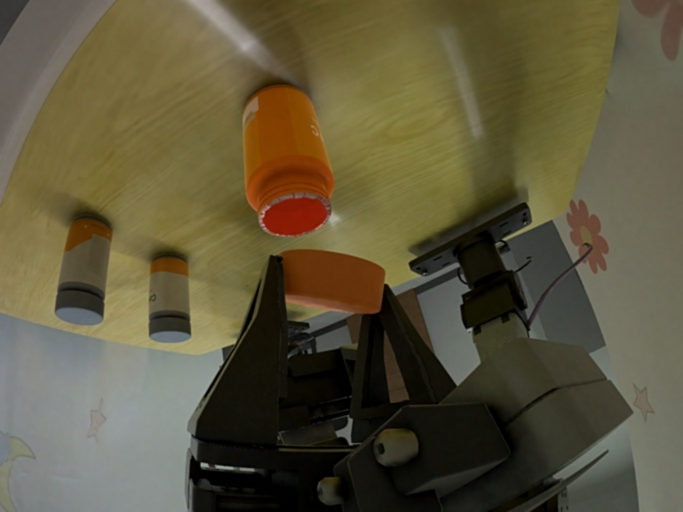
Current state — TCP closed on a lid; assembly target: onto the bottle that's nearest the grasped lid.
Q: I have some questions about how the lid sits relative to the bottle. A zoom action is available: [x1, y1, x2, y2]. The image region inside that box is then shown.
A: [210, 150, 420, 360]
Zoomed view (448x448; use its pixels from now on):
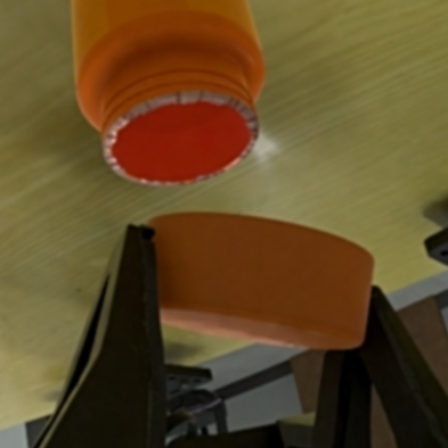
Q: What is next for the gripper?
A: Tilt the lid's back end 21° right and 12° toward the camera, pivoting on its leading end. Move the lid 12 mm left and 9 mm away from the camera. Then push it straight on.
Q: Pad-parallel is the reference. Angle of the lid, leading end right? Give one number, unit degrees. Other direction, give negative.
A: -1
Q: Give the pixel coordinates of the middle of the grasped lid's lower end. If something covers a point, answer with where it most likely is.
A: [259, 247]
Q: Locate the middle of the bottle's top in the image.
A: [182, 144]
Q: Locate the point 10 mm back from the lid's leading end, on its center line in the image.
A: [252, 292]
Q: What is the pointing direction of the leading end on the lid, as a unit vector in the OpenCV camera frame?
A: [0.15, -0.96, 0.26]
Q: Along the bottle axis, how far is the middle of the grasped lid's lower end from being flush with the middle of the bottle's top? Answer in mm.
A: 36 mm
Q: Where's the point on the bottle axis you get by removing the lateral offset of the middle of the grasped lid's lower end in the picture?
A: [207, 274]
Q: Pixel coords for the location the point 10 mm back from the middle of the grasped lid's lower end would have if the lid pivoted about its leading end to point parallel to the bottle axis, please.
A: [269, 288]
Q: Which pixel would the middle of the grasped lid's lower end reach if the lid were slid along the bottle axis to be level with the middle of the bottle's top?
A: [228, 115]
